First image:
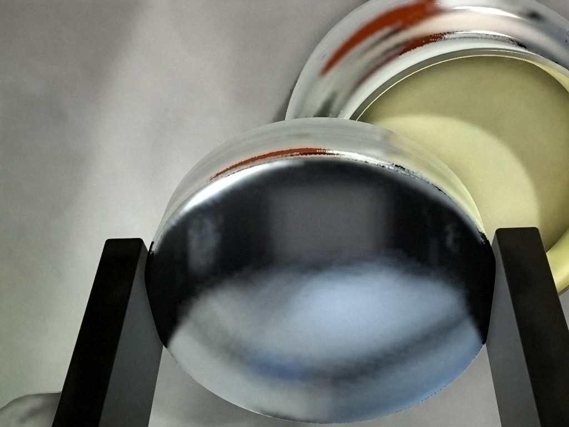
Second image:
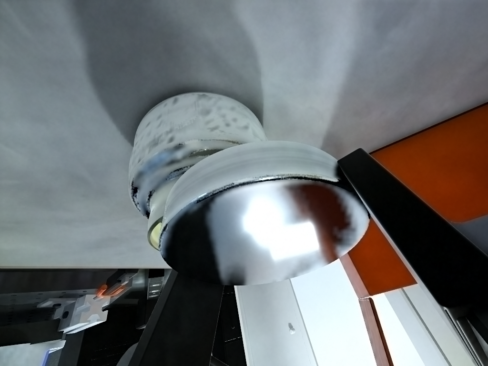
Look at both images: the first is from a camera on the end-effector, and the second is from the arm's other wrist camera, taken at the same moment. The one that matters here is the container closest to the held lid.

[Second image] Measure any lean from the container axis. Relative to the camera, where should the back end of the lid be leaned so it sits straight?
Away from the camera
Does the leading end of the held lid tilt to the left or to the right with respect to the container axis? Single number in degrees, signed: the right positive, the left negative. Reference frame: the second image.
6
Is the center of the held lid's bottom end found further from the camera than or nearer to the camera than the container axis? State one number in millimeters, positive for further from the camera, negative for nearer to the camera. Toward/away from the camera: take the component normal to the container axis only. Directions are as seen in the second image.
-25.5
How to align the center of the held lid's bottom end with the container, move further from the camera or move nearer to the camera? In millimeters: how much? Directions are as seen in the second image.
further, 25.5 mm
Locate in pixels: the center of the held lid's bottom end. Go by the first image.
[319, 266]
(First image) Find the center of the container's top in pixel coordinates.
[470, 201]
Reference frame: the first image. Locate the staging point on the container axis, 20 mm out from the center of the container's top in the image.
[497, 243]
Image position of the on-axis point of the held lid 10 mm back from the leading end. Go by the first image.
[317, 299]
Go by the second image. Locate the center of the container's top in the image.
[215, 234]
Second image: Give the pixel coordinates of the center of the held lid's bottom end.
[259, 216]
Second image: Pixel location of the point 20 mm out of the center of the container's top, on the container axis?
[221, 279]
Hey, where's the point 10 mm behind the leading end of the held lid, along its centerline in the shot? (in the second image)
[264, 241]
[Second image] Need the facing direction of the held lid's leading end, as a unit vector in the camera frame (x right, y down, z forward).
[-0.10, -0.70, 0.71]
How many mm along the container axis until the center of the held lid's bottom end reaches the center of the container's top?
7.8 mm
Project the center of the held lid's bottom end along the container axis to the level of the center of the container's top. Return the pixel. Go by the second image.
[254, 198]
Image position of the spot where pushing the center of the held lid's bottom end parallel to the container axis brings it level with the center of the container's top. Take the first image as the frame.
[319, 249]
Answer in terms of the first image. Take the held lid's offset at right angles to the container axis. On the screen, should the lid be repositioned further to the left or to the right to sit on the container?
It should be repositioned further to the right.
